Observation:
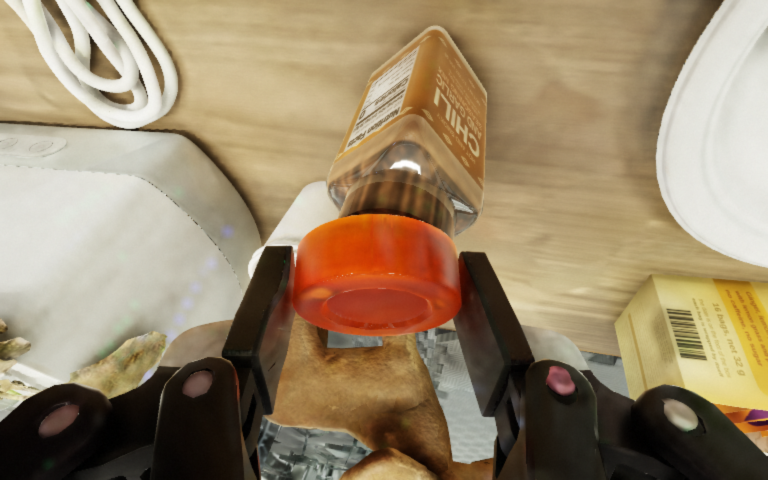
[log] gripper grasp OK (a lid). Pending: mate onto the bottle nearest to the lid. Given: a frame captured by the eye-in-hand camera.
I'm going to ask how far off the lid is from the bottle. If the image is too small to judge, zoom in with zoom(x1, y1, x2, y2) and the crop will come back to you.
zoom(230, 110, 510, 390)
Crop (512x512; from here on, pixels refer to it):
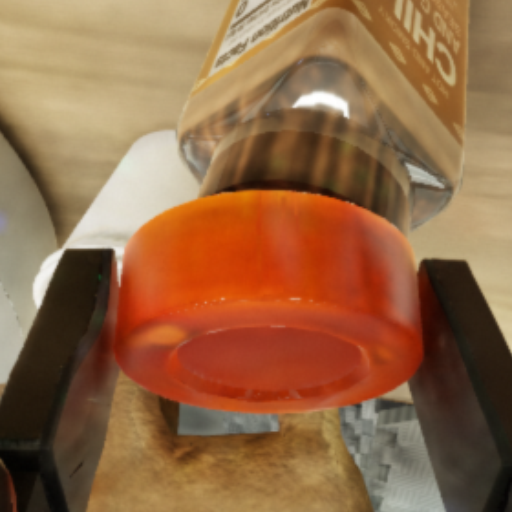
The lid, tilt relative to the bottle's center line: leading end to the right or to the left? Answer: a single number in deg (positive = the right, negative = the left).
-12
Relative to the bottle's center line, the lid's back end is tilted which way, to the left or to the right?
Right
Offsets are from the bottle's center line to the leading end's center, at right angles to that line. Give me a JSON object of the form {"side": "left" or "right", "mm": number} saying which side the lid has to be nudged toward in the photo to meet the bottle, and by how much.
{"side": "right", "mm": 3}
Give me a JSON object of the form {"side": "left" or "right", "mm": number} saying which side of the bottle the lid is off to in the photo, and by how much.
{"side": "left", "mm": 3}
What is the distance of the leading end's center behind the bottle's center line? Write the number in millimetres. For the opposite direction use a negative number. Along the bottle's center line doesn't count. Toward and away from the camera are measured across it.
-6
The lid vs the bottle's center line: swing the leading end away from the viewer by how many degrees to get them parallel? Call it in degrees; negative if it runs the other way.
+7
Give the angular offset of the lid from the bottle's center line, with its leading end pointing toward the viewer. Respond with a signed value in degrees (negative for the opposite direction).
+7
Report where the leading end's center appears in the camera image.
(269, 273)
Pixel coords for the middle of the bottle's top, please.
(293, 259)
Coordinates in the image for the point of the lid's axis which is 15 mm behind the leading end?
(269, 366)
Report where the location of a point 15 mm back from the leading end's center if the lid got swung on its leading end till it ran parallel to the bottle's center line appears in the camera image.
(248, 358)
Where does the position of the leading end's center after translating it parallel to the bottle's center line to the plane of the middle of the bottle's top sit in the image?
(279, 234)
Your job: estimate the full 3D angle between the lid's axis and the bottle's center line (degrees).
14°
